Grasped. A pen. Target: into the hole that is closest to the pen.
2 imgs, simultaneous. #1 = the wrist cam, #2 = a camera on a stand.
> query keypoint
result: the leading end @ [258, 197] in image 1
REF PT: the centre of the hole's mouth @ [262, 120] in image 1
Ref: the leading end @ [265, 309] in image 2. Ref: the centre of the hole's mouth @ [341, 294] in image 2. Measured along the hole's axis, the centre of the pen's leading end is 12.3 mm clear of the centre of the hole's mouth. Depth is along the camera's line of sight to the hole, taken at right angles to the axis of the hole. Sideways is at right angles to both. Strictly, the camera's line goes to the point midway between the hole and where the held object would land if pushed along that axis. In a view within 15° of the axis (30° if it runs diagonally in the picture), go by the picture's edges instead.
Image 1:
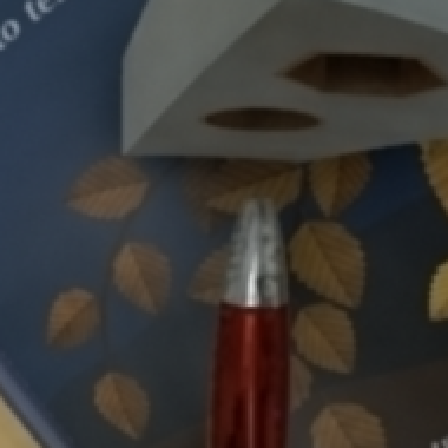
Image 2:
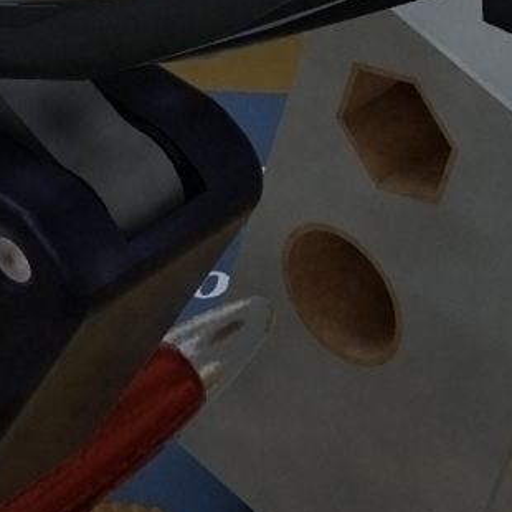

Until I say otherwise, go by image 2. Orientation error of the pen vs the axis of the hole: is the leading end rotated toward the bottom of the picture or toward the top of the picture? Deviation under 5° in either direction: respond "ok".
ok
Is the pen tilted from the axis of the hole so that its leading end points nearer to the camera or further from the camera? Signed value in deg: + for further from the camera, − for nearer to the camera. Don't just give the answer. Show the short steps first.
Leading end at [265, 309]
30 mm back along its center line: [82, 445]
If it were straight, that would be at [85, 430]
The difference has a component of 11.4 px further from the camera
At about 4.9 px/mm, that's 11.4 / 4.9 = 2.3 mm
Its rear end leans asin(2.3 / 30) = 4° that way, so its leading end points nearer to the camera
=> -4
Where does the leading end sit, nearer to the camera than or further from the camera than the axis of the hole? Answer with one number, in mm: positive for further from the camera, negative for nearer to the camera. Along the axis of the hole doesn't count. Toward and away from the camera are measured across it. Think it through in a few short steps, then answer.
Image 2: leading end at [265, 309], hole at [341, 294]
Image 1: leading end at [258, 197], hole at [262, 120]
Let g be the gap along the axis, d the offset away from image 2's camera, and s the offset downward in image 2
s ≈ -3.6 mm
In image 2 it looks 8.1 mm out along the axis: 0.81 g + 0.59 d = 8.1
In image 1 it looks -0.4 mm across the axis (right is positive): -0.71 d + 0.7 s = -0.4
Solving: g = 12.2 mm, d = -3.0 mm
=> -3.0
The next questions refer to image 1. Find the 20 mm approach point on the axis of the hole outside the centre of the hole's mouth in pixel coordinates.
[260, 249]
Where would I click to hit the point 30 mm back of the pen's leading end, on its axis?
[250, 392]
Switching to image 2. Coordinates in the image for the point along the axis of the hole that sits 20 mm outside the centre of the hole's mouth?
[225, 373]
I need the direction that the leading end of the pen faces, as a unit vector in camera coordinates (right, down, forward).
[0.69, -0.52, 0.50]
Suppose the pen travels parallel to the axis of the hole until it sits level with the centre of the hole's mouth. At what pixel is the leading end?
[336, 261]
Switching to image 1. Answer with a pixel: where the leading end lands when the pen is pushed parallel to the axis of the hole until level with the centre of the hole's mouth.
[259, 114]
